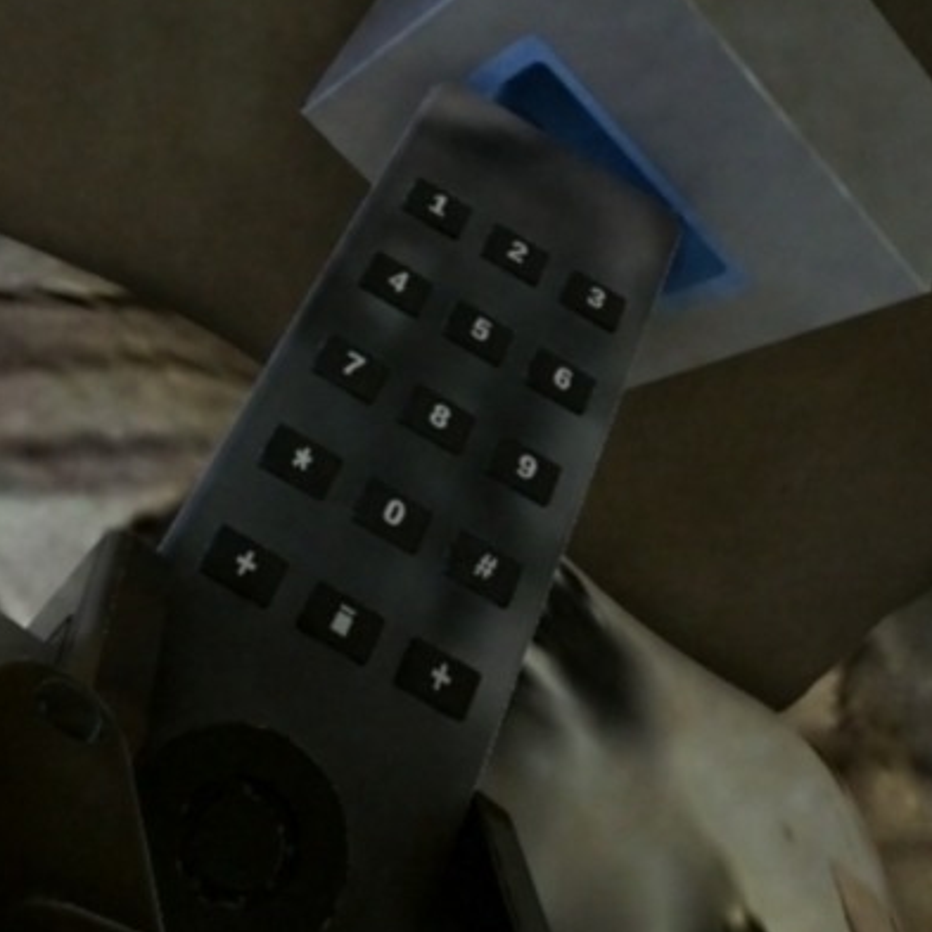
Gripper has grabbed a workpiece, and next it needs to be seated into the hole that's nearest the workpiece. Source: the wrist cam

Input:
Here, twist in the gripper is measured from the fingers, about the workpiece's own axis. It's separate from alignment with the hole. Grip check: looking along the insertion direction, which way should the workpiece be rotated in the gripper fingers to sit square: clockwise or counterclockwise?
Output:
Clockwise
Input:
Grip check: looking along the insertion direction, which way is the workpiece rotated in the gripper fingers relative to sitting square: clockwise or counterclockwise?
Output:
Counterclockwise
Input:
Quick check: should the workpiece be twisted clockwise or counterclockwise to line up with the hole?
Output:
clockwise
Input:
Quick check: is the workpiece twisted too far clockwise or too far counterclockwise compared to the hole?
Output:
counterclockwise
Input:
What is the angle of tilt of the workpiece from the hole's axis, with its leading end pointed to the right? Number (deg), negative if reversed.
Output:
-1.0
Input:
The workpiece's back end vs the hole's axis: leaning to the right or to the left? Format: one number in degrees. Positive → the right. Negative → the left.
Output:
+1.0
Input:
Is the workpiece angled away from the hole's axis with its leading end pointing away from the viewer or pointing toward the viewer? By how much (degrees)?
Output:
Toward, 0.1°
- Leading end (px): [534, 185]
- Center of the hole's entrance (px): [583, 196]
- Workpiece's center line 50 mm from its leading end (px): [422, 425]
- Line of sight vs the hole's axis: 42.9°
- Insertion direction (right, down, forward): [0.44, -0.74, 0.51]
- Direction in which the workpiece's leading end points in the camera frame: [0.42, -0.75, 0.51]
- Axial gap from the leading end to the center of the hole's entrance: 2 mm
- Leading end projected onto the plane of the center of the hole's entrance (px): [537, 179]
